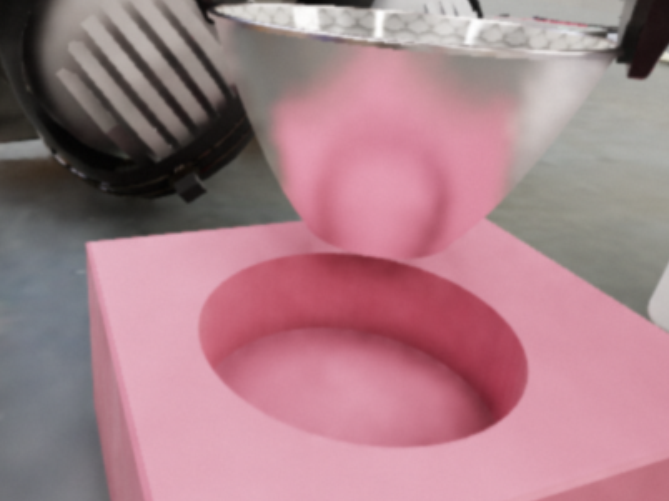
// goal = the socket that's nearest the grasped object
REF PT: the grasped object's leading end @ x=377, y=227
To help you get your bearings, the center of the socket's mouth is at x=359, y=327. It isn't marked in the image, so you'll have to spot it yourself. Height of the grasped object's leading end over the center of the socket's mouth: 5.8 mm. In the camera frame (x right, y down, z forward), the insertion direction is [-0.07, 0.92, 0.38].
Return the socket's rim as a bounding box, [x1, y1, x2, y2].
[198, 253, 527, 447]

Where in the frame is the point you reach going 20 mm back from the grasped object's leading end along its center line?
x=390, y=133

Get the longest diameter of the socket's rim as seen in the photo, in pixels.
334

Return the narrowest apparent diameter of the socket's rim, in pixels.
187

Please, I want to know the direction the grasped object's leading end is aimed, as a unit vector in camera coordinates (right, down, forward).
[-0.07, 0.94, 0.35]

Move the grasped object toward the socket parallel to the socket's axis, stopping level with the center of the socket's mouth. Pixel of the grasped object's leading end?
x=373, y=252

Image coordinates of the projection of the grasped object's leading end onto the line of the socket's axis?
x=363, y=297

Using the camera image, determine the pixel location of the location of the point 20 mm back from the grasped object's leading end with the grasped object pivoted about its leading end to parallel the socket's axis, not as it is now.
x=390, y=134

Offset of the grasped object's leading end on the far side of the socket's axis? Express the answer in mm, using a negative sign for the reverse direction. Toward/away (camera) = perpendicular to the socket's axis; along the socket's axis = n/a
29

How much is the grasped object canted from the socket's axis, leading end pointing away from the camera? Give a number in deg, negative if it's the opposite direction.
-2

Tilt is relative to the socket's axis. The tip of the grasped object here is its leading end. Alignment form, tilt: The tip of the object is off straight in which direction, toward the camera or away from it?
The tip is off straight by 2° toward the camera.

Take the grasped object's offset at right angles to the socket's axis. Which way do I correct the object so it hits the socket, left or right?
left

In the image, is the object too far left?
No
